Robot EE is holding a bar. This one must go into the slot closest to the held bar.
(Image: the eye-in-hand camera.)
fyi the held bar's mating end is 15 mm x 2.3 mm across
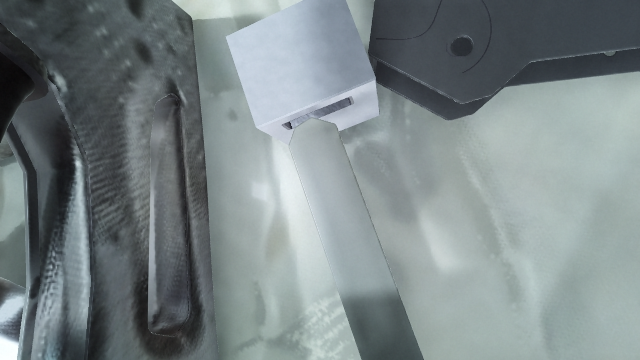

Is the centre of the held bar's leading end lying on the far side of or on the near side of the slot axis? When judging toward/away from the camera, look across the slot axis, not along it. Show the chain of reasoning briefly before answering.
Leading end at [305, 120], slot at [318, 114]
Gap along the axis ≈ 1.7 mm
Pushed straight in, it lands at [304, 115]
Its miss has a component of 4.0 px to the near side
Scale that way ≈ 1.03 px/mm
Offset = 4.0 / 1.03 = 3.9 mm
Answer: Near side
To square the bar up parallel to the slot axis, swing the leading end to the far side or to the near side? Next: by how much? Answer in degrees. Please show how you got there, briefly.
If it were straight, the bar would be seen about 73° from end-on
It's seen about 72° from end-on
Its back end leans 73 - 72 = 1° to the near side, so its leading end points to the far side
Answer: Near side, 1°
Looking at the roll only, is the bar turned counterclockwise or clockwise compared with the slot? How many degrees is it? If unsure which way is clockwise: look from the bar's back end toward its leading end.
Clockwise, 1°
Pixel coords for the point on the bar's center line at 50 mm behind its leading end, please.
[365, 290]
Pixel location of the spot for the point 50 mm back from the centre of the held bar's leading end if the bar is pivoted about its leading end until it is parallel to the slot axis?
[365, 289]
